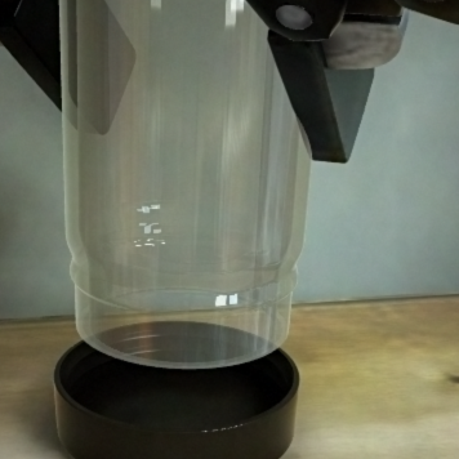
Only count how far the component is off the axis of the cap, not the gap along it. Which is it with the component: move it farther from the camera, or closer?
Move it closer to the camera, 6 mm.
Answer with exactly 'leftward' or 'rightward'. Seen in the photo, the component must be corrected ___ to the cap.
leftward
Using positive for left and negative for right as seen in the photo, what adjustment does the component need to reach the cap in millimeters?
+1 mm
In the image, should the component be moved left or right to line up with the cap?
Left
